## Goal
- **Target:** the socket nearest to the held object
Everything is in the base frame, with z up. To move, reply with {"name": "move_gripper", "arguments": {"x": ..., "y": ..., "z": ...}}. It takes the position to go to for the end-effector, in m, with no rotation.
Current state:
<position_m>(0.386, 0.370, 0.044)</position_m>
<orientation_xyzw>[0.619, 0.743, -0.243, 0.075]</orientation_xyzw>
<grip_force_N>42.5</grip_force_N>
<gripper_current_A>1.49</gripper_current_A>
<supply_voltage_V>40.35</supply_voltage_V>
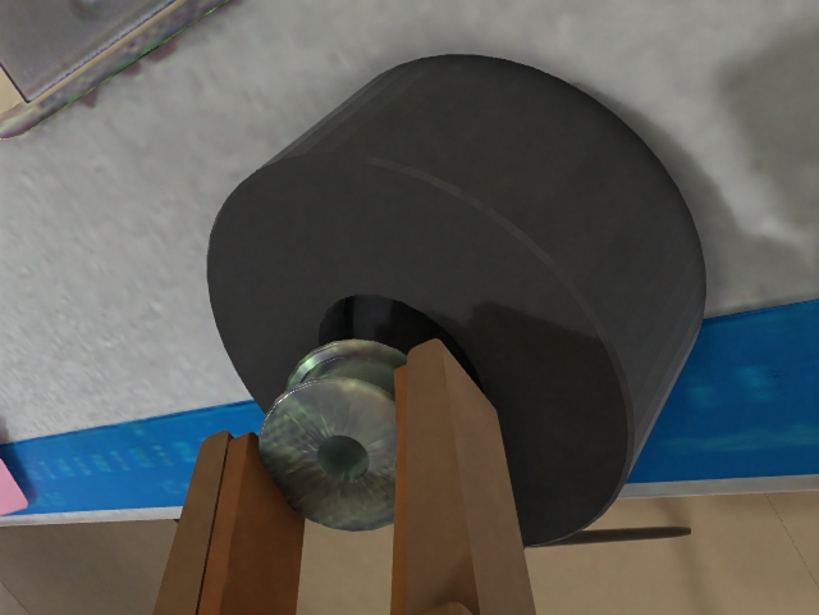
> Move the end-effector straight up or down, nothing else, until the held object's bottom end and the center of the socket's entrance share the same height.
{"name": "move_gripper", "arguments": {"x": 0.386, "y": 0.370, "z": 0.035}}

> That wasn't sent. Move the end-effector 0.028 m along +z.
{"name": "move_gripper", "arguments": {"x": 0.386, "y": 0.370, "z": 0.072}}

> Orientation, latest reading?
[0.619, 0.743, -0.243, 0.075]
